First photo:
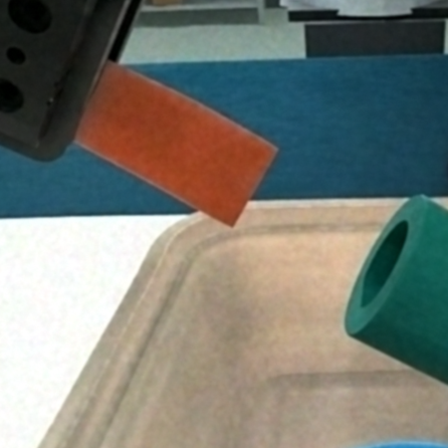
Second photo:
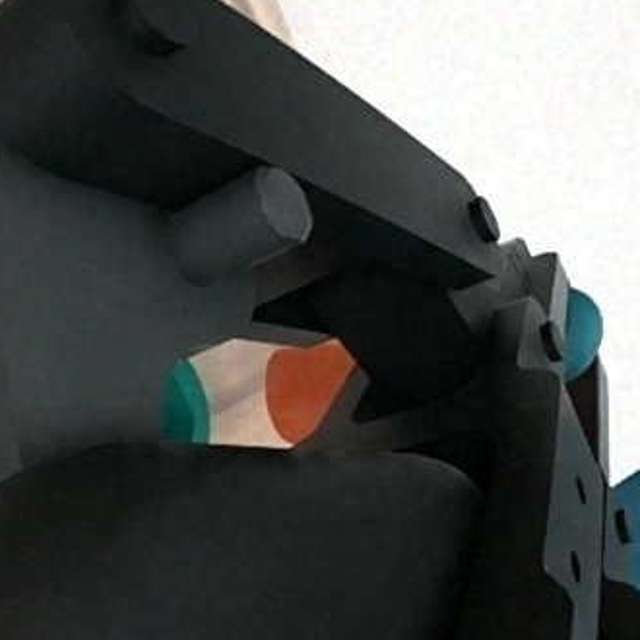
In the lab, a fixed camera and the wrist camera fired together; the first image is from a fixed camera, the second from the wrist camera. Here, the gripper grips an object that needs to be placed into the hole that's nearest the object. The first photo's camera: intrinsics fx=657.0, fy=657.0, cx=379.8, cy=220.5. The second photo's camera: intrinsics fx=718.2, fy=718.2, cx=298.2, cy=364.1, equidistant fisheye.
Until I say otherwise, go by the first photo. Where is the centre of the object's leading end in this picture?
(257, 189)
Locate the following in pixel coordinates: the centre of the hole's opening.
(382, 263)
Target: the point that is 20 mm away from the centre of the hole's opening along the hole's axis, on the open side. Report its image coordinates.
(301, 220)
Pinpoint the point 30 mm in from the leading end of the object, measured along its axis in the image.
(123, 118)
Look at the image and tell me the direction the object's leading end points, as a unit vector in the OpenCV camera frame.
[0.87, 0.47, 0.16]
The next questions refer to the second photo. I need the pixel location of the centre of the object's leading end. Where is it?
(287, 396)
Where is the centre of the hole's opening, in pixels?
(164, 412)
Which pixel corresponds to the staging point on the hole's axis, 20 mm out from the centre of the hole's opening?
(239, 397)
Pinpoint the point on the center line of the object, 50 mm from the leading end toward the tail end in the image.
(541, 352)
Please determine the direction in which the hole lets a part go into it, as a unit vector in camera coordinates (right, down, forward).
[-0.86, 0.19, 0.46]
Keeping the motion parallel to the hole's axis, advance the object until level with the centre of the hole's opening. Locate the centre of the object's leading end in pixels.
(166, 420)
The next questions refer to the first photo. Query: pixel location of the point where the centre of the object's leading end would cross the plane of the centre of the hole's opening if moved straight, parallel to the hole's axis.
(384, 257)
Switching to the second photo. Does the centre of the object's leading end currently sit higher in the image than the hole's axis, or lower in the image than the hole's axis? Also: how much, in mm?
Lower, 1.7 mm
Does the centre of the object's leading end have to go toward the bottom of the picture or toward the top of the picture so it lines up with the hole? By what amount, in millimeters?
Up, 1.7 mm
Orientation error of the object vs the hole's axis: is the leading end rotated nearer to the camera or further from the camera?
Nearer
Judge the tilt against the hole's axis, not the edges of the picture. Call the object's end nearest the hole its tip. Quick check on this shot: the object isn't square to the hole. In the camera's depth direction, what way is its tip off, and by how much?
Toward the camera, 2°
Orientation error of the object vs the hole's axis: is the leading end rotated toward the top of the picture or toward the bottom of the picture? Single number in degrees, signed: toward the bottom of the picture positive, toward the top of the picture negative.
-2
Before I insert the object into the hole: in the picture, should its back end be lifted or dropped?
Lifted
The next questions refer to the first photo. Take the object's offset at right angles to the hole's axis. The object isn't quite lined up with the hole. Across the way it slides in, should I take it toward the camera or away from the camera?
toward
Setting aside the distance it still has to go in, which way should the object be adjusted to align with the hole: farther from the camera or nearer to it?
Nearer
